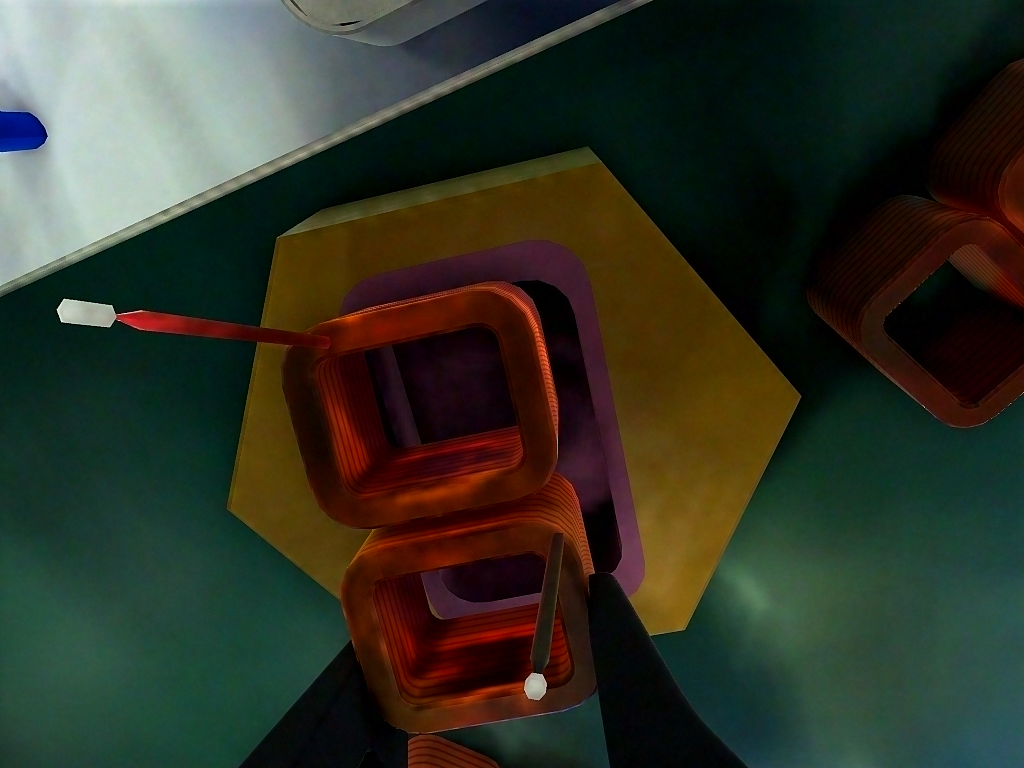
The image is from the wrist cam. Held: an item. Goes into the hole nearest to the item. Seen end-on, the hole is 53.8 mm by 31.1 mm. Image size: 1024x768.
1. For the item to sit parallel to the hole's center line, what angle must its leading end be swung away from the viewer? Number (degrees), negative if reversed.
-11.3
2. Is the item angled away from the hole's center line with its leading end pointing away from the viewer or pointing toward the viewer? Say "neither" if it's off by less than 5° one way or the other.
away
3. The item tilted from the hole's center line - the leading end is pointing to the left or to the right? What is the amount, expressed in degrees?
right, 4.2°
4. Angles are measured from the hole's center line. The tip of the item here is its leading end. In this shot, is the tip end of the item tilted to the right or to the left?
It's tilted to the right.
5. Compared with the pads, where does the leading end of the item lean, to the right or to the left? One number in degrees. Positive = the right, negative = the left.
-0.1
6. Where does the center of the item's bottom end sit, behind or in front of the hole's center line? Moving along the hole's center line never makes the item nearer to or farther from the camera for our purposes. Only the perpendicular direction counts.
in front
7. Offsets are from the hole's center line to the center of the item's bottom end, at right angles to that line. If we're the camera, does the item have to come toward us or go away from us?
away from us
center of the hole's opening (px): (502, 456)
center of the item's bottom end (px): (469, 470)
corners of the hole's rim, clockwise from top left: (356, 316), (565, 271), (628, 577), (450, 608)
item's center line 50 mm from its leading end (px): (390, 654)
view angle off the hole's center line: 28.0°
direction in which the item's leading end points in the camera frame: [0.07, -0.18, 0.98]
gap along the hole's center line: 7 mm
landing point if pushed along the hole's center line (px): (472, 447)
